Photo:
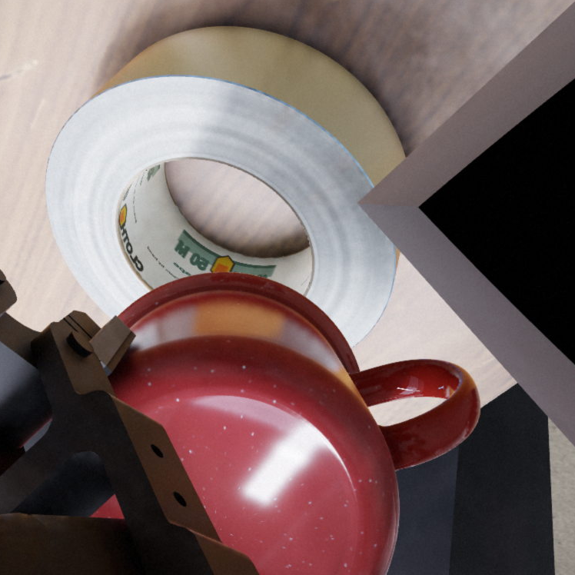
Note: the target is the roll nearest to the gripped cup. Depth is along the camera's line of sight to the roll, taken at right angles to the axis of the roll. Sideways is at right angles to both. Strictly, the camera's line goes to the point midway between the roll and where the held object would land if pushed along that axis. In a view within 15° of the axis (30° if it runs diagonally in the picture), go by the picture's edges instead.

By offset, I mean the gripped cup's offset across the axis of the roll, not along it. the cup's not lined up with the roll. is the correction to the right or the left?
to the left
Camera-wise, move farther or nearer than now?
Nearer
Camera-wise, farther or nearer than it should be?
Farther
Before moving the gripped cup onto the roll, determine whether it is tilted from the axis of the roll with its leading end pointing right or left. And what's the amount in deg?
left, 3°
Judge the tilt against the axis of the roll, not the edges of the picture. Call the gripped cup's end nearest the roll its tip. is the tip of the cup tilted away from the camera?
yes
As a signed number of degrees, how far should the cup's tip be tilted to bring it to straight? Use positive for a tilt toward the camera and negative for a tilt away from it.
+37°
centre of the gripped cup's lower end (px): [224, 412]
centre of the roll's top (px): [210, 249]
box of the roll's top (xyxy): [43, 78, 387, 375]
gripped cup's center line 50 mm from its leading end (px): [220, 474]
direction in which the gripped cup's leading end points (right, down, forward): [-0.07, -0.12, 0.99]
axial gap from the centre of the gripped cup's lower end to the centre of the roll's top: 66 mm
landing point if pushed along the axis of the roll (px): [276, 286]
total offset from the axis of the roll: 29 mm
